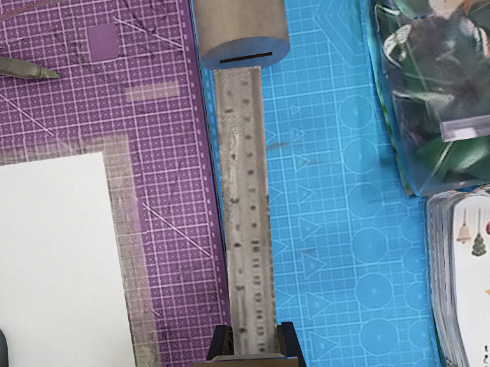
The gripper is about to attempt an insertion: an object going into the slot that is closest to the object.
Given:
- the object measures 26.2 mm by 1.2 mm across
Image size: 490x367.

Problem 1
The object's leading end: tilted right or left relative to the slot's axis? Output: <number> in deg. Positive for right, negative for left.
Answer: 4
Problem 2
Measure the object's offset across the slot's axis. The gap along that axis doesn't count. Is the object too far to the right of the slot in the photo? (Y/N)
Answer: N
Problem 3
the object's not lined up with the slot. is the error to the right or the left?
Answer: to the left
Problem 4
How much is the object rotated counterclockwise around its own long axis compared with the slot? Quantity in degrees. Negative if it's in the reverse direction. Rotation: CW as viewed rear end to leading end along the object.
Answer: 1
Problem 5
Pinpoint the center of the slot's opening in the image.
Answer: (245, 57)
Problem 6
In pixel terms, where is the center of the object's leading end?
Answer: (236, 68)
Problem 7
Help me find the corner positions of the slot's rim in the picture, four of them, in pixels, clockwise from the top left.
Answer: (218, 60), (272, 51), (272, 55), (220, 63)
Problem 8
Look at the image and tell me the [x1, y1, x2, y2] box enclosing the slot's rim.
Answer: [218, 51, 272, 63]
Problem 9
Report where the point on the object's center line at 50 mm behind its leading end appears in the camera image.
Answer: (242, 158)
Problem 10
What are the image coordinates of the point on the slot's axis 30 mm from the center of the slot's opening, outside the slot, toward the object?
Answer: (253, 111)
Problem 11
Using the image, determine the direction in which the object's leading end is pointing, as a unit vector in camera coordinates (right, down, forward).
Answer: [-0.07, -1.00, -0.05]
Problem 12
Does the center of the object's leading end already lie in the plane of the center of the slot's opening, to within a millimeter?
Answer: no
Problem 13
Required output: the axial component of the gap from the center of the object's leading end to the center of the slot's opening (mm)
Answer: 5.6 mm
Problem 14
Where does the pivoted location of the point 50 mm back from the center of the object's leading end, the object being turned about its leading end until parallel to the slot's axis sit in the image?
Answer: (249, 158)
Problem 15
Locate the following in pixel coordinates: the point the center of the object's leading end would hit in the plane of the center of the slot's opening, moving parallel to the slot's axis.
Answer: (235, 58)
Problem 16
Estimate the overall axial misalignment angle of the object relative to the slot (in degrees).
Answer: 4°
